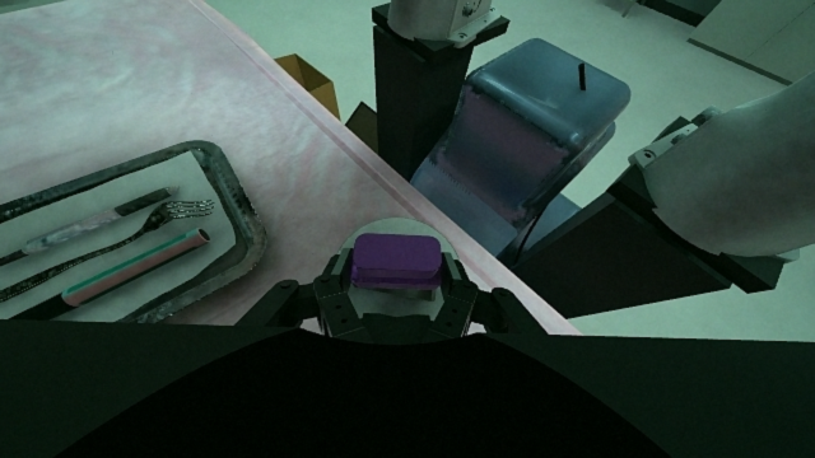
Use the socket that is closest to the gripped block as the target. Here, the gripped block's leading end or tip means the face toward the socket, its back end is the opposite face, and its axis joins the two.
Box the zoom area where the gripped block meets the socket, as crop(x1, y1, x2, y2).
crop(320, 200, 490, 370)
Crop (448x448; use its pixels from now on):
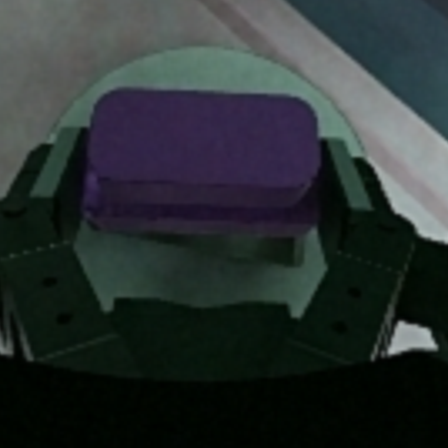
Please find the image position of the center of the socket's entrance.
x=206, y=196
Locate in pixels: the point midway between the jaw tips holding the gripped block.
x=203, y=164
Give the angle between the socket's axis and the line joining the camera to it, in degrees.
16.6
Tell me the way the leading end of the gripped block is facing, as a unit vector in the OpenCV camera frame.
[-0.07, 0.43, 0.90]
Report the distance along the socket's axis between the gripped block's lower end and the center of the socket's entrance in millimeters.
Hard to tell at this size: probably 0 to 16 mm. A closer look would settle it.
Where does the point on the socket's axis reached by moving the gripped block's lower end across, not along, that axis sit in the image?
x=207, y=186
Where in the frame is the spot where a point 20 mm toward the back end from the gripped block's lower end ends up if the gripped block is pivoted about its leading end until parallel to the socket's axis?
x=204, y=157
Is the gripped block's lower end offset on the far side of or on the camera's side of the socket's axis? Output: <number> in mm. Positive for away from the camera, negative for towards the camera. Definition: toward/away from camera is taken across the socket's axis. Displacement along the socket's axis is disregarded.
2
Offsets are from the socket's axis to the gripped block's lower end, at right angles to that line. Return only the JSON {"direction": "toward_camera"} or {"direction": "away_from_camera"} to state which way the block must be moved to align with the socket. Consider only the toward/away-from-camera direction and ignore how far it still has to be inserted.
{"direction": "toward_camera"}
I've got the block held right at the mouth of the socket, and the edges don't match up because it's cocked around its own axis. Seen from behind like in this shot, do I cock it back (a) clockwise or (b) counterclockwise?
a
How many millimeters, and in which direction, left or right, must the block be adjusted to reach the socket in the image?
2 mm, right
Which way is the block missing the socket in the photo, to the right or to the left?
It's missing it to the left.
